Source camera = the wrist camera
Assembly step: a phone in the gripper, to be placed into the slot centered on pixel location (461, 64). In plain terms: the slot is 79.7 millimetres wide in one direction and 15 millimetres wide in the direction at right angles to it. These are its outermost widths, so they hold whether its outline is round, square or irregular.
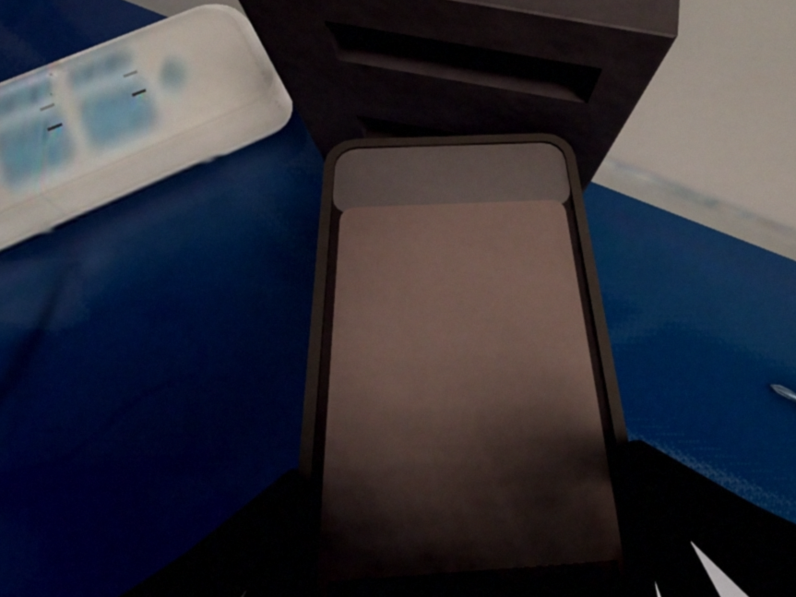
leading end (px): [450, 147]
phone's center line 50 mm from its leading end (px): [457, 293]
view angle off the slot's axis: 49°
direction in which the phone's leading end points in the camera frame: [-0.06, -0.91, 0.40]
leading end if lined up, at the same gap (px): [450, 114]
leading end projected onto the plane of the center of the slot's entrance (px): [460, 101]

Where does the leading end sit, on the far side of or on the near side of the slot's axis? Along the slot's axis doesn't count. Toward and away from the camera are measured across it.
far side

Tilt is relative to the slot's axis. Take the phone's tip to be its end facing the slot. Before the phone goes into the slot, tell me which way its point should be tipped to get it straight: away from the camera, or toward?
Toward

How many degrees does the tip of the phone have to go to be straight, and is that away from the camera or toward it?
8°, toward the camera

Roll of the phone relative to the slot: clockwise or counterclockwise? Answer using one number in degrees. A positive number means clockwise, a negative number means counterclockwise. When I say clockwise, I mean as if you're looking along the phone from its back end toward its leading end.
-1

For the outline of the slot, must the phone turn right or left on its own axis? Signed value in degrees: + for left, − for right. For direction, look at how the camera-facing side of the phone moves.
-1

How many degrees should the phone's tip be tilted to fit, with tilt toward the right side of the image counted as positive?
13°

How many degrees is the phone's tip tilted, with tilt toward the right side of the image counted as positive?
-13°
